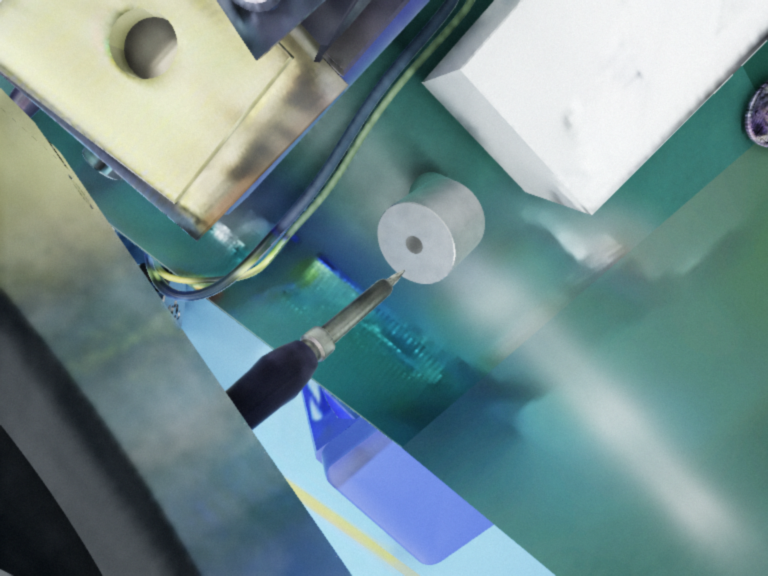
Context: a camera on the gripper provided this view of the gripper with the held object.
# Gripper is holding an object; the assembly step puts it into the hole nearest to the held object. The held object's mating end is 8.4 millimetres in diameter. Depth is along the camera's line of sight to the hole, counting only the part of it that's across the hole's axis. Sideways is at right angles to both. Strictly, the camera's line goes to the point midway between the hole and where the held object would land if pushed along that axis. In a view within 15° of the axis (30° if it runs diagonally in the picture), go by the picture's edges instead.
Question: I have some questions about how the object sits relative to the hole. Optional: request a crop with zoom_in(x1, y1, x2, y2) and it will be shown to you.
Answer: zoom_in(340, 190, 460, 310)
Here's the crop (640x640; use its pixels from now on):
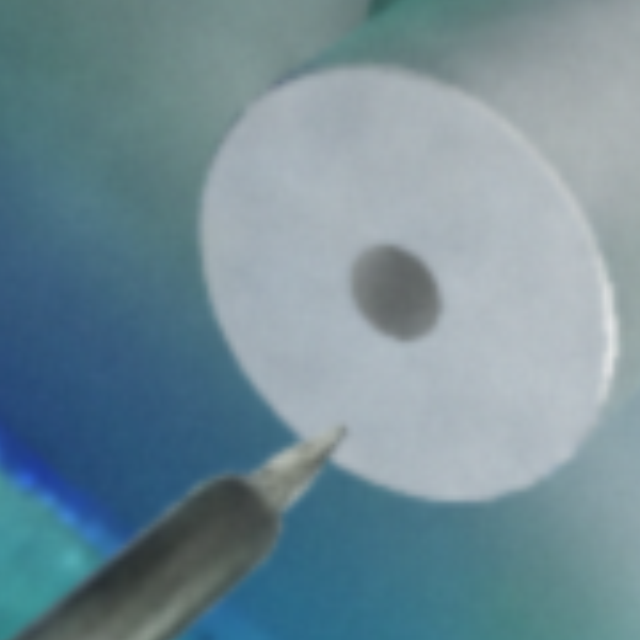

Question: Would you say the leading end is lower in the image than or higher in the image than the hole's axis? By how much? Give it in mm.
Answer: 6.5 mm lower

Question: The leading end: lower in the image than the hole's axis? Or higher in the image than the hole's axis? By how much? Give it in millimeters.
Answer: 6.5 mm lower

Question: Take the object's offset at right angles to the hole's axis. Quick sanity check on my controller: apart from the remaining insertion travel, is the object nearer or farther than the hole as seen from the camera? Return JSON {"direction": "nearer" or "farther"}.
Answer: {"direction": "nearer"}

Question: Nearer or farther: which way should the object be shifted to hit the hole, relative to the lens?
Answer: Farther

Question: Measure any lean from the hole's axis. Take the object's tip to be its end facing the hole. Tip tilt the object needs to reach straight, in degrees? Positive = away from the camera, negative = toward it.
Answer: +2°

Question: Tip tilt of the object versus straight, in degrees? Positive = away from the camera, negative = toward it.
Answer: -2°

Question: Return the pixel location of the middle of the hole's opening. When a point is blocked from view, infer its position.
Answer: x=395, y=293

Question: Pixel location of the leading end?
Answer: x=342, y=429

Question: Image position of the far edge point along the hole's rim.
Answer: x=364, y=319

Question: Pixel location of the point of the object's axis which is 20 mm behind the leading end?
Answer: x=213, y=538

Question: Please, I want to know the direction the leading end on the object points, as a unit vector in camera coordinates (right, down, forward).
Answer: [0.57, -0.48, 0.67]

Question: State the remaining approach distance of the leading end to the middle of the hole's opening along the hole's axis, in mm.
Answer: 20.3 mm

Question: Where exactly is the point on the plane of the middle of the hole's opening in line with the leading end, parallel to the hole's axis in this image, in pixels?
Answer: x=453, y=333
